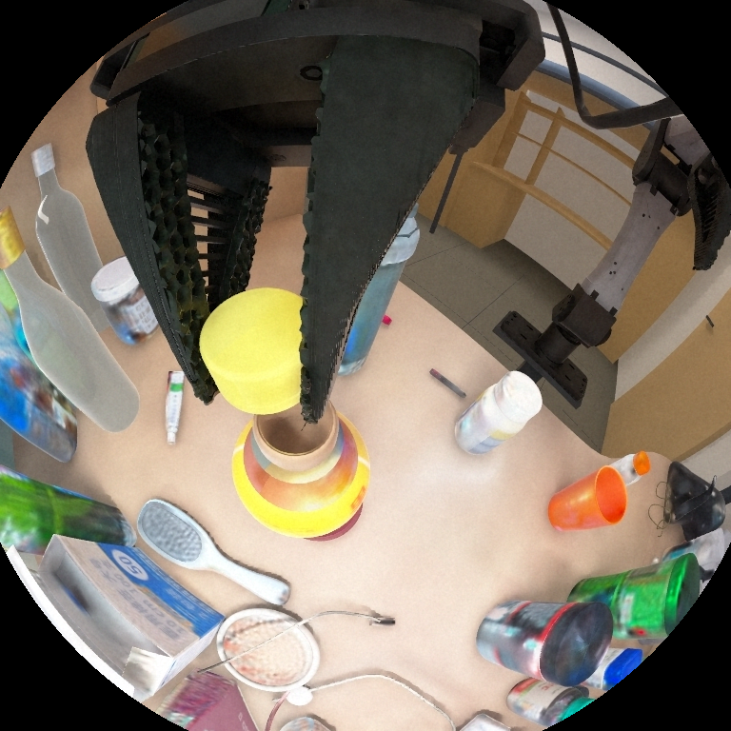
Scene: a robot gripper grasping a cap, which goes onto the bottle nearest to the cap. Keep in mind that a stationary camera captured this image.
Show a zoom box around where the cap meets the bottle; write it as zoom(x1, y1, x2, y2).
zoom(170, 250, 390, 470)
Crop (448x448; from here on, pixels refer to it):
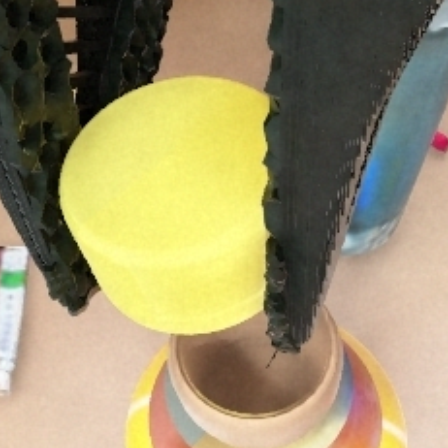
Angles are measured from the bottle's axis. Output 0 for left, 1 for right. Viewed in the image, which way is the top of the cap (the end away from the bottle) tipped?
0
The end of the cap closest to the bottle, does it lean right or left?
It leans right.
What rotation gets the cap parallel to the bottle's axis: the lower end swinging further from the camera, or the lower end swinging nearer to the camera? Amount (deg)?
0 degrees
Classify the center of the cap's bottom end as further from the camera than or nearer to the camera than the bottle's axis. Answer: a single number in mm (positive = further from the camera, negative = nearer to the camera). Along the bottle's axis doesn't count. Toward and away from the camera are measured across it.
12.2
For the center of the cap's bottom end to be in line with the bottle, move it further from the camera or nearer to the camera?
nearer
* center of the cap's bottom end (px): (197, 234)
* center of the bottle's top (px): (254, 342)
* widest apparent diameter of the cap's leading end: 215 px
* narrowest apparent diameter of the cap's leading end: 178 px
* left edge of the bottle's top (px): (169, 355)
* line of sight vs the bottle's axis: 25 degrees
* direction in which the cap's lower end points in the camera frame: [-0.11, 0.56, 0.82]
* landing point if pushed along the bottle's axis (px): (205, 277)
